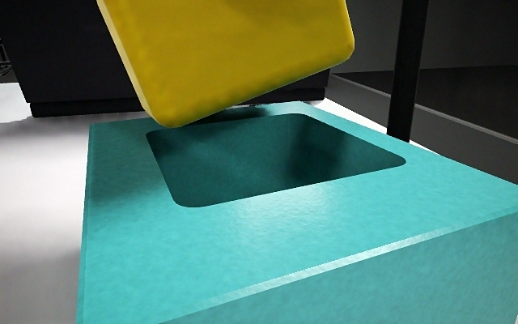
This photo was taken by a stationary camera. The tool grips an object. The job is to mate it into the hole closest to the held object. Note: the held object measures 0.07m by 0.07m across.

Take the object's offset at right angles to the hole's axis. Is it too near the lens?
No

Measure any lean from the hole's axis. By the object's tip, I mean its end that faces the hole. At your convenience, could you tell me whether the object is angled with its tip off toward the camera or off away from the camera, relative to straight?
Toward

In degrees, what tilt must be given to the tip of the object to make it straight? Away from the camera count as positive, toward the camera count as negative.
+4°

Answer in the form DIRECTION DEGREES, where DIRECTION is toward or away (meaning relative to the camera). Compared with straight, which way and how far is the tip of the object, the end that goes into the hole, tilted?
toward 4

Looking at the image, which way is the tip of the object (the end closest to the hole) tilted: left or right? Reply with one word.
right

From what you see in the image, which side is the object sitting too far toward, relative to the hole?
The left

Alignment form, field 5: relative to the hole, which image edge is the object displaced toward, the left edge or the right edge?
Left edge

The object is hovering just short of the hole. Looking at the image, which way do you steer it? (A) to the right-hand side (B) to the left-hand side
A
